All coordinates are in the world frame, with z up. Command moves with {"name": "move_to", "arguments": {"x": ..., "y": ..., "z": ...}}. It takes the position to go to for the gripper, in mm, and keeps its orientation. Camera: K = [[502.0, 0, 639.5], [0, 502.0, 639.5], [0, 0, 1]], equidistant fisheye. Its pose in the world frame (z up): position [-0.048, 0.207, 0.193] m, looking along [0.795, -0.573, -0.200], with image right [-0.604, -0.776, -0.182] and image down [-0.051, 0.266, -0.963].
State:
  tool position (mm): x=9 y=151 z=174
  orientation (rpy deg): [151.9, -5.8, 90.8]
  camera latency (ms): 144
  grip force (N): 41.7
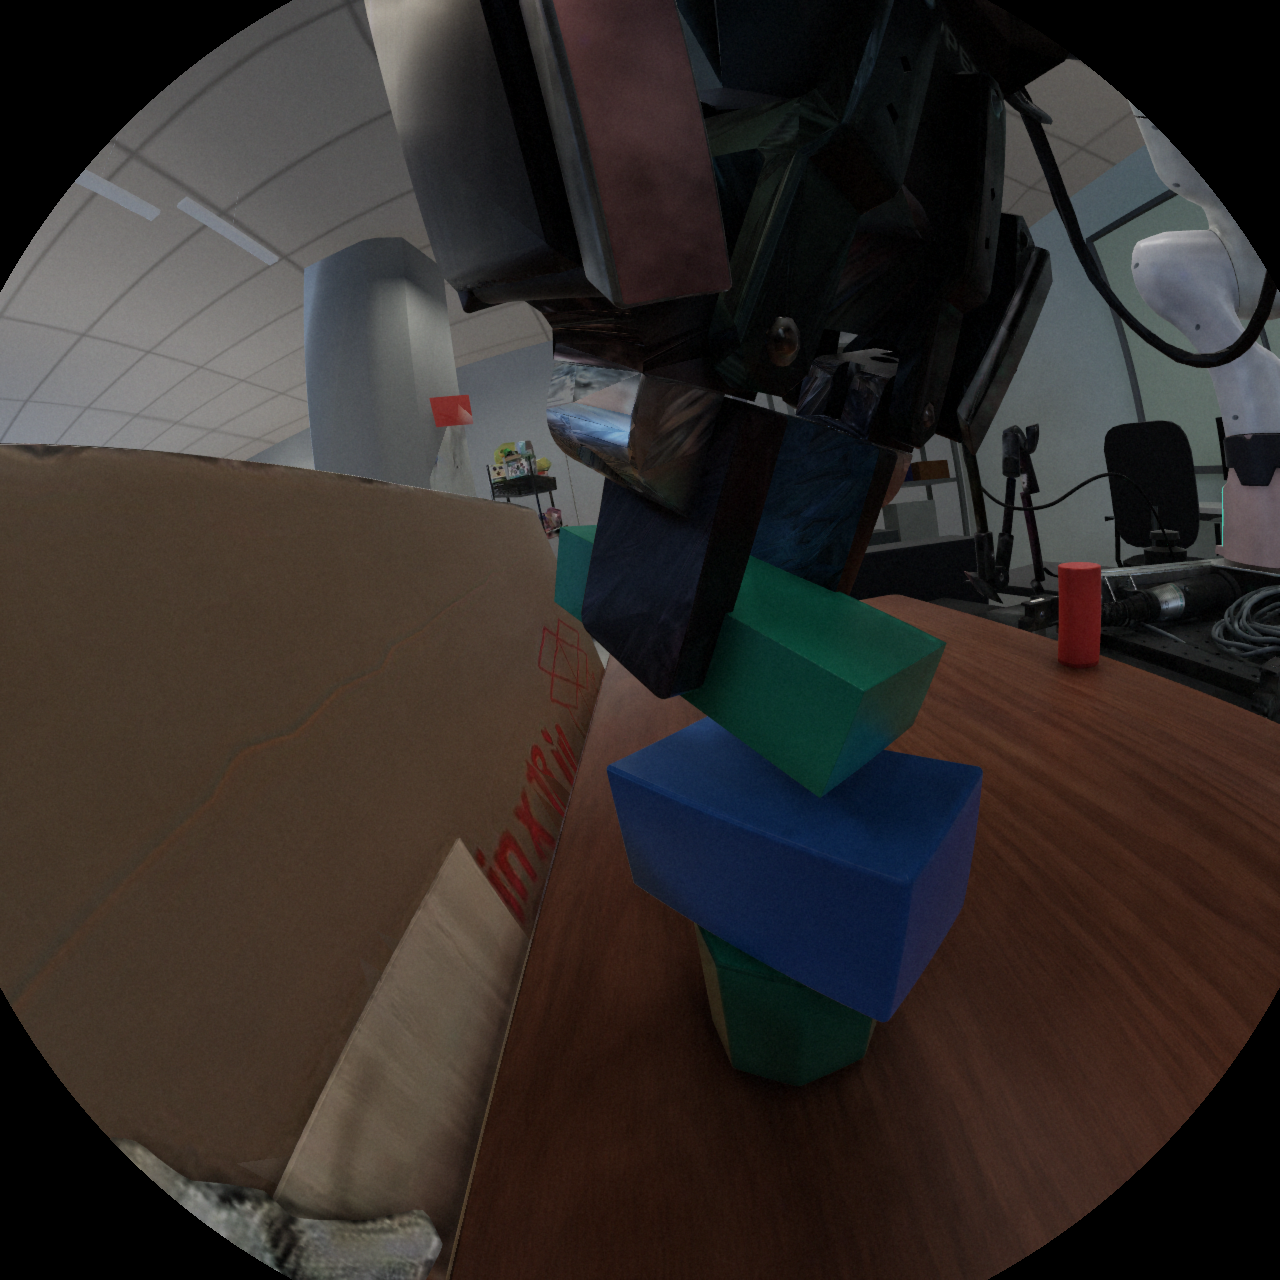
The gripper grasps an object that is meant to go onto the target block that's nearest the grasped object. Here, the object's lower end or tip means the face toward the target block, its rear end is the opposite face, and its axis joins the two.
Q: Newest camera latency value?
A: 144 ms
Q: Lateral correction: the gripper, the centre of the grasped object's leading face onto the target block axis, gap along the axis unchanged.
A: {"name": "move_to", "arguments": {"x": -2, "y": 151, "z": 174}}
